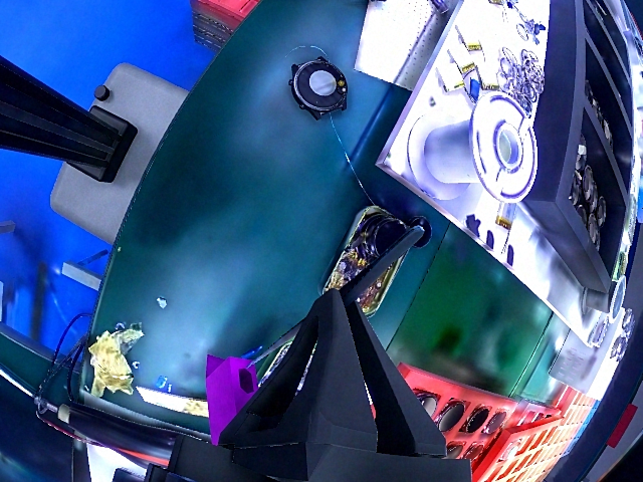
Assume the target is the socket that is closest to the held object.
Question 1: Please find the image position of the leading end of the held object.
(251, 376)
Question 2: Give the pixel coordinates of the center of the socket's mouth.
(246, 380)
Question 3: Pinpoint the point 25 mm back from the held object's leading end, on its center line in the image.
(270, 361)
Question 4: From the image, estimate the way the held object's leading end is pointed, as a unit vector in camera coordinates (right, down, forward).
[-0.60, 0.66, 0.45]
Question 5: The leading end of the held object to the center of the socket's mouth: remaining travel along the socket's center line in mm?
6 mm
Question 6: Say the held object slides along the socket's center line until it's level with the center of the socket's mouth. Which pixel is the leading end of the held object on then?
(247, 379)
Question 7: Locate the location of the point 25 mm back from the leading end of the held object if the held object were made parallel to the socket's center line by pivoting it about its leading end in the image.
(271, 360)
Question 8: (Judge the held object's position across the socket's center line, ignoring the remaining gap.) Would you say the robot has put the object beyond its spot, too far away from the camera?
Yes
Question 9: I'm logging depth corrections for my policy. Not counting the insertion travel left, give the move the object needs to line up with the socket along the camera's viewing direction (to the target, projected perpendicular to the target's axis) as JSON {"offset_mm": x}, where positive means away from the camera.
{"offset_mm": -2}
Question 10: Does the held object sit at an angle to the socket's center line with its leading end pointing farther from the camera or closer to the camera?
farther
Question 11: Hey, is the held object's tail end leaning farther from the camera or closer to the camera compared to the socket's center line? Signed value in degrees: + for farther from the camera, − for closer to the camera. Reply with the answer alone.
-2.1
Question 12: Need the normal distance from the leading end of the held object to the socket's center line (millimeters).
2
